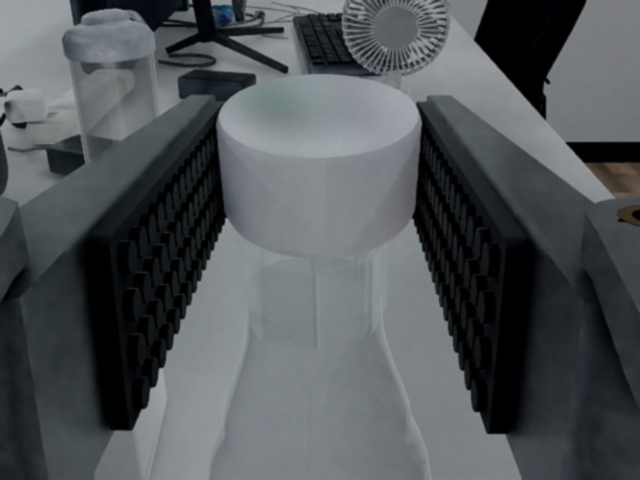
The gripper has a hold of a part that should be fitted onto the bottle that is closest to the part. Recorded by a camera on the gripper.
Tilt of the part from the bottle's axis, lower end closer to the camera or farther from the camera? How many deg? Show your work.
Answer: Lower end at x=319, y=208
10 mm back along its center line: x=319, y=158
If it were straight, that would be at x=319, y=154
The difference has a component of 2.6 px closer to the camera
At about 2.04 px/mm, that's 2.6 / 2.04 = 1.3 mm
Its back end leans asin(1.3 / 10) = 7° that way, so its lower end points farther from the camera
So: 7 deg farther
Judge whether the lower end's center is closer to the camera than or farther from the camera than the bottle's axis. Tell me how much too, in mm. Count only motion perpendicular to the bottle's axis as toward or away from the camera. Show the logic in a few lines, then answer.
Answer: Lower end at x=319, y=208, bottle at x=311, y=237
Gap along the axis ≈ 6.4 mm
Pushed straight on, it lands at x=320, y=241
Its miss has a component of 4.2 px closer to the camera
Scale that way ≈ 2.47 px/mm
Offset = 4.2 / 2.47 = 1.7 mm
So: 1.7 mm closer
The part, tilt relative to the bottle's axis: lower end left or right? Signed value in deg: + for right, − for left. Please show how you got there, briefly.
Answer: Lower end at x=319, y=208
10 mm back along its center line: x=319, y=158
If it were straight, that would be at x=319, y=154
The difference has a component of 0.2 px right
At about 5.92 px/mm, that's 0.2 / 5.92 = 0.0 mm
Its back end leans asin(0.0 / 10) = 0° that way
So: 0
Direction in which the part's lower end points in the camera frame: [0.01, 0.83, 0.56]
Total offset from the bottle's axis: 2.3 mm
